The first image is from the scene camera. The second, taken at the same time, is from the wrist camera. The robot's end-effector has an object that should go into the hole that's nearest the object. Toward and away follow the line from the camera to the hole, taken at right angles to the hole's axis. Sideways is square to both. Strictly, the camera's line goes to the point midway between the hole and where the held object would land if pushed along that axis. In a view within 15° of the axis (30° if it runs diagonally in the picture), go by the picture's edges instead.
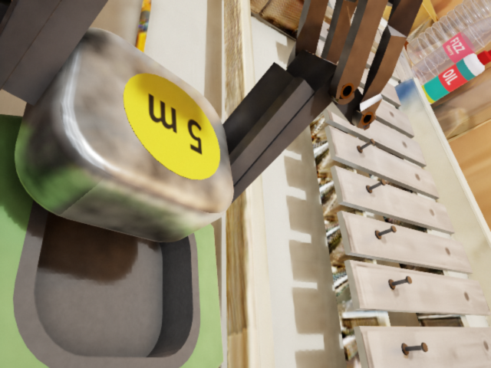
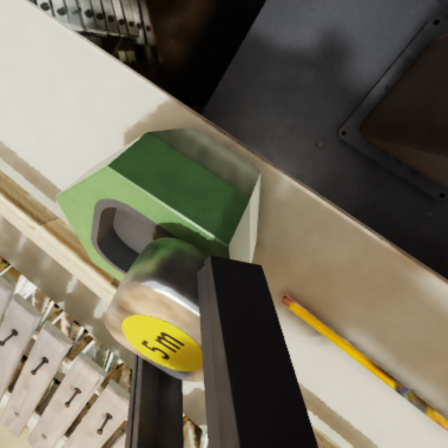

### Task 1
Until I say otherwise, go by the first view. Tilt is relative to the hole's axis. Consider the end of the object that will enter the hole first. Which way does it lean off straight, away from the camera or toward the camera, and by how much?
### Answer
Away from the camera, 7°
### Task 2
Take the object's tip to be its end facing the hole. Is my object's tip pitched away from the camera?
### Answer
Yes.
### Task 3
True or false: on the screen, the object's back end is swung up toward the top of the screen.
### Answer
True
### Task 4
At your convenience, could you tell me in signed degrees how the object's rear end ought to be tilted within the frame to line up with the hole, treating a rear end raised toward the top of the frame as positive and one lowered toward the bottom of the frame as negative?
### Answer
-8°
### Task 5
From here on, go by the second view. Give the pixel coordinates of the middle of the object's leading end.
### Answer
(187, 288)
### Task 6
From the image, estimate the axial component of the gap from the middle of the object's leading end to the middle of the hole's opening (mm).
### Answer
9.0
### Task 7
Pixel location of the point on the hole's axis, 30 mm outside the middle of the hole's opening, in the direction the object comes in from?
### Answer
(108, 303)
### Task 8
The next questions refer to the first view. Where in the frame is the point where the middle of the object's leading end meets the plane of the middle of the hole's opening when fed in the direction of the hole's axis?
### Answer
(98, 171)
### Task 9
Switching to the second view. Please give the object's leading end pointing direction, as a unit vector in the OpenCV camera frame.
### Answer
[0.33, -0.52, 0.79]
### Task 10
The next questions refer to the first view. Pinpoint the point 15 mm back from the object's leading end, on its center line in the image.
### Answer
(142, 139)
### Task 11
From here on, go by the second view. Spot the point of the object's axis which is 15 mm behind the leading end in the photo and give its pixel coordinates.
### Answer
(176, 315)
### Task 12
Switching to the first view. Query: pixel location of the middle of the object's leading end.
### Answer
(116, 161)
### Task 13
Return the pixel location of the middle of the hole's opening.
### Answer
(133, 262)
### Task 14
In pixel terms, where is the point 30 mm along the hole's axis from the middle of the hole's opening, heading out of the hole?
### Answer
(202, 237)
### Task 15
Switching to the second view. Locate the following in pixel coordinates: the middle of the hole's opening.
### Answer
(141, 256)
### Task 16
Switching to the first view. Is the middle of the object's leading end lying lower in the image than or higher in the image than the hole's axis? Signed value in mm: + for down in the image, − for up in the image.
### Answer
-34.1
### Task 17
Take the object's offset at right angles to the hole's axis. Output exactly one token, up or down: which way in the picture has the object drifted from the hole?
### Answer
up
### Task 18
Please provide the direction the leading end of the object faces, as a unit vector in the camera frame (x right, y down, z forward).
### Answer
[-0.75, 0.44, 0.49]
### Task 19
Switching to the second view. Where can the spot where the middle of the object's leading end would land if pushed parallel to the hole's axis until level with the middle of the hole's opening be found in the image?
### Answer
(195, 273)
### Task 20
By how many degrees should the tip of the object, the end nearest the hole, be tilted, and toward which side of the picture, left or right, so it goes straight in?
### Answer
2° to the right
